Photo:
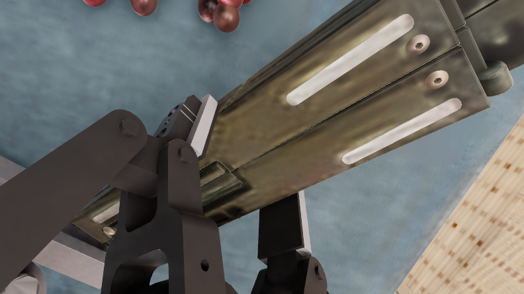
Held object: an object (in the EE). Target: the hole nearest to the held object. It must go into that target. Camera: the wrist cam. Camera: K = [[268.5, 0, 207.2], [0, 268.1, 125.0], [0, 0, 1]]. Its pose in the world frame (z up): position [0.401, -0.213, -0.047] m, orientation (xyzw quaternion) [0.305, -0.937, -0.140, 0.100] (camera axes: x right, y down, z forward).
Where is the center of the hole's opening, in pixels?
x=74, y=225

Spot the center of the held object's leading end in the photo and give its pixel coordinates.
x=108, y=233

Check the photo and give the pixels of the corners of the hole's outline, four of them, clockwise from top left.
x=42, y=197, x=114, y=232, x=107, y=252, x=27, y=215

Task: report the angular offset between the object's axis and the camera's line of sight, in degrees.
33.8°

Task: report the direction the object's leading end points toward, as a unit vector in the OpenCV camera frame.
[-0.72, 0.51, 0.48]

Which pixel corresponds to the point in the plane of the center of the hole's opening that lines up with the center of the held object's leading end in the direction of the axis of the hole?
x=101, y=240

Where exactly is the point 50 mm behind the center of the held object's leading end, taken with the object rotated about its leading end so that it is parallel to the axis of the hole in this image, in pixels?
x=145, y=191

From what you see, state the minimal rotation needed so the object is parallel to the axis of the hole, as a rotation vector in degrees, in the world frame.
[9, 2, 9]

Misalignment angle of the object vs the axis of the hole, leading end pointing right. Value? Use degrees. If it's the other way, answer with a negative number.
-11.2

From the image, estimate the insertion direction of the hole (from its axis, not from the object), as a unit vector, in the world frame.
[0.00, 0.98, -0.21]

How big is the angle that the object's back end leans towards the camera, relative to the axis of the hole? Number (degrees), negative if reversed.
7.2

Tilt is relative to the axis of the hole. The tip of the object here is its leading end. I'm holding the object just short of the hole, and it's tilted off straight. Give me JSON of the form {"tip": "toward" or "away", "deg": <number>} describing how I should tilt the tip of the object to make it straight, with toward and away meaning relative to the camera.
{"tip": "toward", "deg": 7.2}

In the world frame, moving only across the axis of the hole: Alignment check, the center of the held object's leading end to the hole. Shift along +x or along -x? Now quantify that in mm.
+x, 21.7 mm

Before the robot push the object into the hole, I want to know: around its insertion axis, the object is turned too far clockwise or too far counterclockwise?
Too far clockwise

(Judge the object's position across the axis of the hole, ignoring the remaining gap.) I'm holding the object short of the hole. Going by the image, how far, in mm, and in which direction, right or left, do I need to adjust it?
21.7 mm, left

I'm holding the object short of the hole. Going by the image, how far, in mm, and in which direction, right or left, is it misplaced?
21.7 mm, right
